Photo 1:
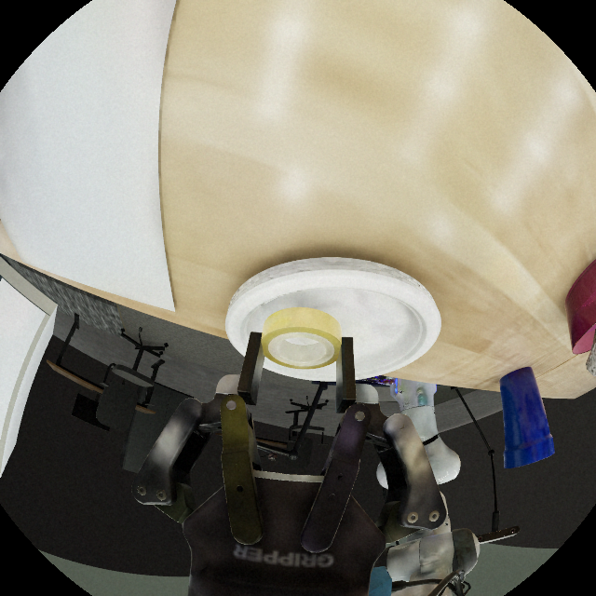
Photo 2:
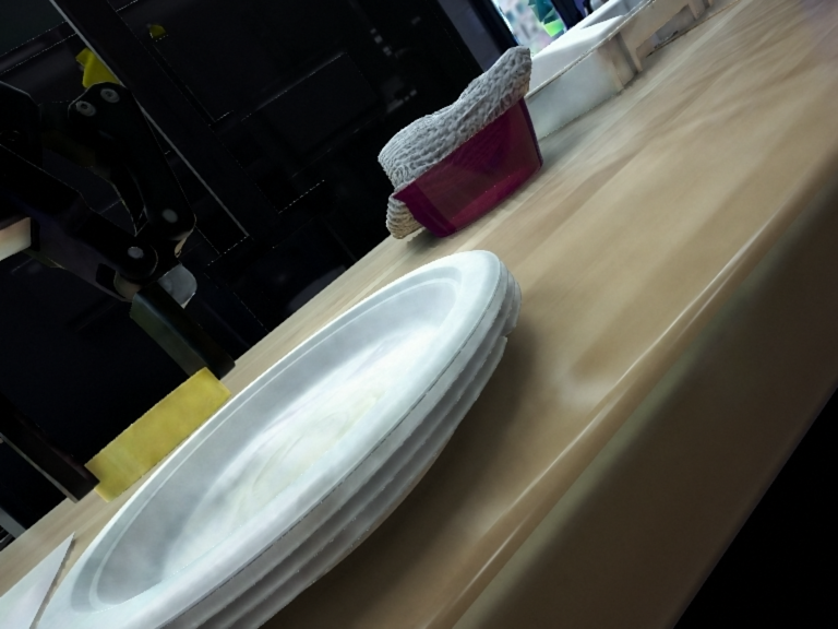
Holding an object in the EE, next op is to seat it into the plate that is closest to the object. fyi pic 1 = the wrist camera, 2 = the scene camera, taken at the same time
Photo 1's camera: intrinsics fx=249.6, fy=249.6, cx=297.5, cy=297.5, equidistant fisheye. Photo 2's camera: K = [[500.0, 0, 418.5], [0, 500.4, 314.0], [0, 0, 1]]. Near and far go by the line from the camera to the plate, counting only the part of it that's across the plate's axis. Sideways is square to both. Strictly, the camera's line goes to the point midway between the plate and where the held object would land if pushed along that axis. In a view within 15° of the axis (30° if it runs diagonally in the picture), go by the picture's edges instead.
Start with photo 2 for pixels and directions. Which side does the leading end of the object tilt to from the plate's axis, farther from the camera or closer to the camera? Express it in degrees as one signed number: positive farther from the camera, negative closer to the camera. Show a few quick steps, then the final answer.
If it were straight, the object would be seen about 83° from end-on
It's seen about 88° from end-on
Its rear end leans 88 - 83 = 5° farther from the camera, so its leading end points closer to the camera
So: -5
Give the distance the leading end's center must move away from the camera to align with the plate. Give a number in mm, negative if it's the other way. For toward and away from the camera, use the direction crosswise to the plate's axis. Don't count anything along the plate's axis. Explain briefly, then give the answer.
Photo 2: leading end at [174, 445], plate at [282, 400]
Photo 1: leading end at [302, 332], plate at [334, 347]
Let g be the gap along the axis, d the offset away from photo 2's camera, and s the offset to the right in photo 2
s ≈ -31.2 mm
In photo 2 it looks 12.2 mm out along the axis: 0.98 g + 0.2 d + 0.02 s = 12.2
In photo 1 it looks -8.5 mm out along the axis: 0.9 g - 0.41 d + 0.18 s = -8.5
Solving: g = 8.0 mm, d = 24.7 mm
So: -24.7
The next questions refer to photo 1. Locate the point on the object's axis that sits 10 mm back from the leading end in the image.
[301, 347]
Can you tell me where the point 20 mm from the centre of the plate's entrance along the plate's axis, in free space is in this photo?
[334, 373]
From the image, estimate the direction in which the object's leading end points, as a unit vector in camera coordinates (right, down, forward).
[0.07, -0.73, 0.68]
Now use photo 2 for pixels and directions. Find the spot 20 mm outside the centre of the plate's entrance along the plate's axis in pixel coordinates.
[238, 351]
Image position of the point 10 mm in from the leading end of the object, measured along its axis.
[151, 422]
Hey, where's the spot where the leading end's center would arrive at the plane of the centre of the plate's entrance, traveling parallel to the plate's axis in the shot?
[192, 462]
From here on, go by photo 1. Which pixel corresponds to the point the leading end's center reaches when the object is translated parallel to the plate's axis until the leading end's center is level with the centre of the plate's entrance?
[303, 320]
